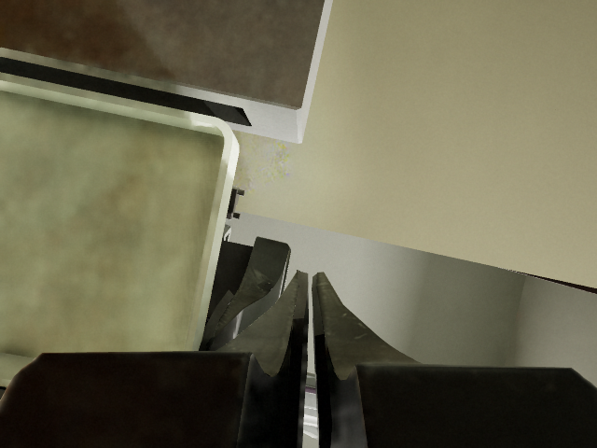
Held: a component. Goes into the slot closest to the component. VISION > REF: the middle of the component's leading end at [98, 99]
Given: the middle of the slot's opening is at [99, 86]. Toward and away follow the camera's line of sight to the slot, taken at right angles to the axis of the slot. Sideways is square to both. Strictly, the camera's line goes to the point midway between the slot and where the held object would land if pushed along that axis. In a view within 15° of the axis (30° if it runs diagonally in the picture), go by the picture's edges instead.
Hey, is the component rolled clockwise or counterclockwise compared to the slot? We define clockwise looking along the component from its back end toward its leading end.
Clockwise
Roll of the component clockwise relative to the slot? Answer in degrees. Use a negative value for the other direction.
+3
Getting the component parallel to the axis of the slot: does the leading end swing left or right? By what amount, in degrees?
1° right
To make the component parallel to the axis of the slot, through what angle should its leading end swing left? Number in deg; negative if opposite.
-1
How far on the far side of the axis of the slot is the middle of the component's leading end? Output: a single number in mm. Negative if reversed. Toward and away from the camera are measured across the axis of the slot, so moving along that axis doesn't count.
+2
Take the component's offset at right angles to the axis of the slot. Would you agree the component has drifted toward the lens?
No
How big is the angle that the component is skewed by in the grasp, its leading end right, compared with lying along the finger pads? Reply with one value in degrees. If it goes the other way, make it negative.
-1
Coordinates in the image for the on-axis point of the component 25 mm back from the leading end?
[81, 187]
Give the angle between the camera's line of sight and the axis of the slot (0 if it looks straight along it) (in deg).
78
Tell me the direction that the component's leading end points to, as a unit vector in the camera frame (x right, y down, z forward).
[0.19, -0.98, -0.01]
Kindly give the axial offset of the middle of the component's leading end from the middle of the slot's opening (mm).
3
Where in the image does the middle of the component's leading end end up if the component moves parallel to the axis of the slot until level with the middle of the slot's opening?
[100, 88]
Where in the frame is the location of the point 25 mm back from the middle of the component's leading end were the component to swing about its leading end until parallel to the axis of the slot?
[79, 186]
